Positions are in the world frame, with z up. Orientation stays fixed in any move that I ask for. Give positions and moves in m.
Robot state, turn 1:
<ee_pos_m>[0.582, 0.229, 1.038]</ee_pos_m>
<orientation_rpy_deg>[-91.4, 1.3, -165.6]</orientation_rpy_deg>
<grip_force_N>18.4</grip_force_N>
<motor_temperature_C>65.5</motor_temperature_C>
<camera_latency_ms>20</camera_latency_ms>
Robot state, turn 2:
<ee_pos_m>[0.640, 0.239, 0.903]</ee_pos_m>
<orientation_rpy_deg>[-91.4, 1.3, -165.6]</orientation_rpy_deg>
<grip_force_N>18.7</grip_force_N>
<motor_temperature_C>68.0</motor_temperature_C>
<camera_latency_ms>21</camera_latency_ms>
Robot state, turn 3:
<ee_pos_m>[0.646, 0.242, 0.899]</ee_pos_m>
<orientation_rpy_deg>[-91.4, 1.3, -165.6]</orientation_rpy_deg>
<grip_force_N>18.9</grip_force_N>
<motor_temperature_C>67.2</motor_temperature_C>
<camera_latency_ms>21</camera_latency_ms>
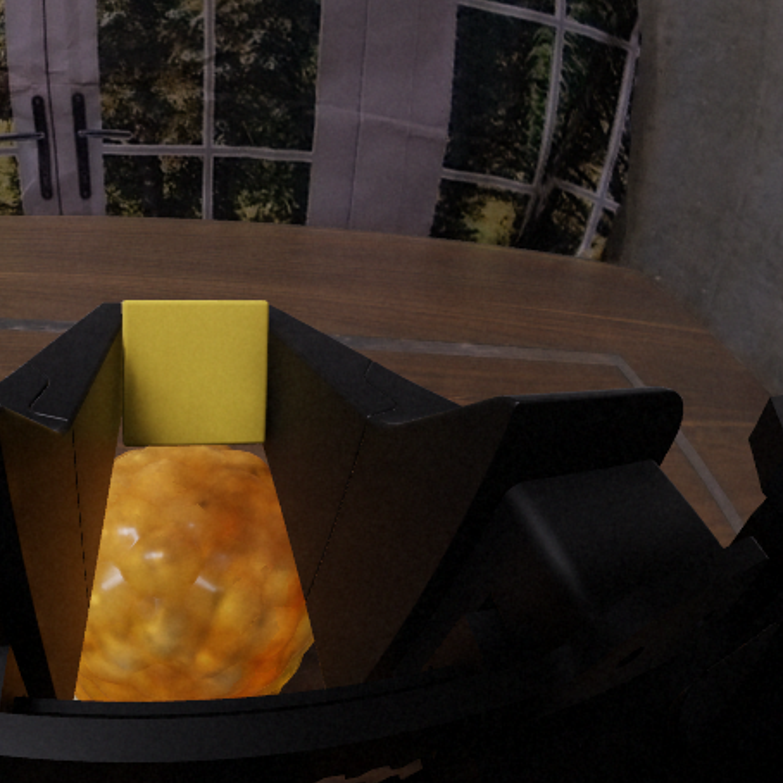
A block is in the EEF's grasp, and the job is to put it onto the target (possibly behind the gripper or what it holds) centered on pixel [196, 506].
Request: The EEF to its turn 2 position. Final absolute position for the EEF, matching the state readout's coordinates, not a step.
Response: [0.640, 0.239, 0.903]
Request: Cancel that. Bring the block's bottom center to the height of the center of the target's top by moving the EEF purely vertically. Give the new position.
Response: [0.646, 0.242, 0.868]
